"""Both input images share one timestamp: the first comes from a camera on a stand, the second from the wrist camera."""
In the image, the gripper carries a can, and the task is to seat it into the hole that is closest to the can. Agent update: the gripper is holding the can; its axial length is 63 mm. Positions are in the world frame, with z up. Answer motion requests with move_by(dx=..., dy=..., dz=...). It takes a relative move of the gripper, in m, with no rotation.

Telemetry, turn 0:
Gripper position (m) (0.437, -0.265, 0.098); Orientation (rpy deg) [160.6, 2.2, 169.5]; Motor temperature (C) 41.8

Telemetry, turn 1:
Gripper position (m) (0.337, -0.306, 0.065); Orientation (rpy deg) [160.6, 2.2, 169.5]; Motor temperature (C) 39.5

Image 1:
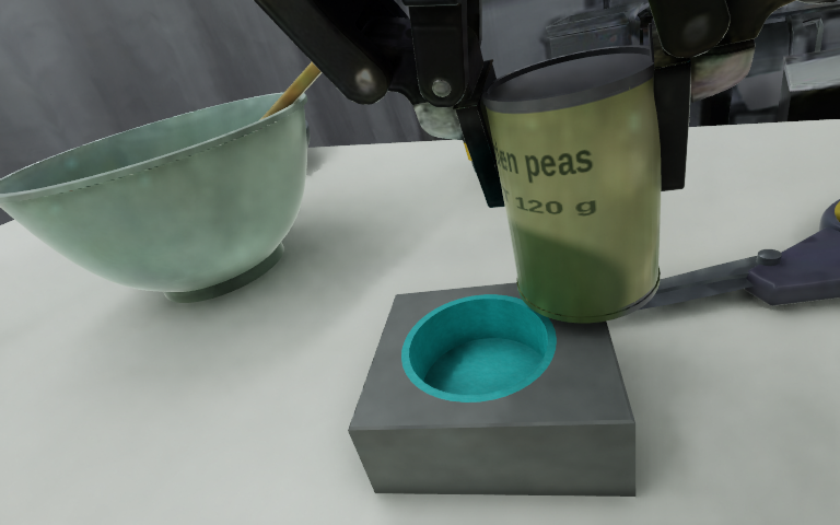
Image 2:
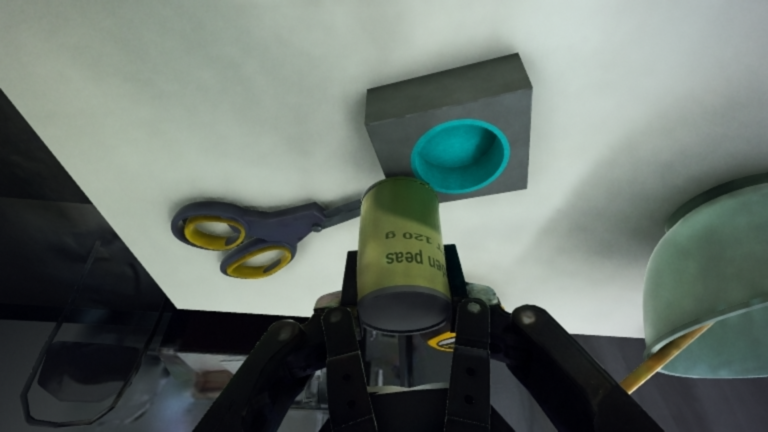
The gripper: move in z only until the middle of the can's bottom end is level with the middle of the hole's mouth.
move_by(dx=0.000, dy=0.000, dz=-0.007)
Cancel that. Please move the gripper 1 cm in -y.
move_by(dx=0.000, dy=-0.010, dz=0.000)
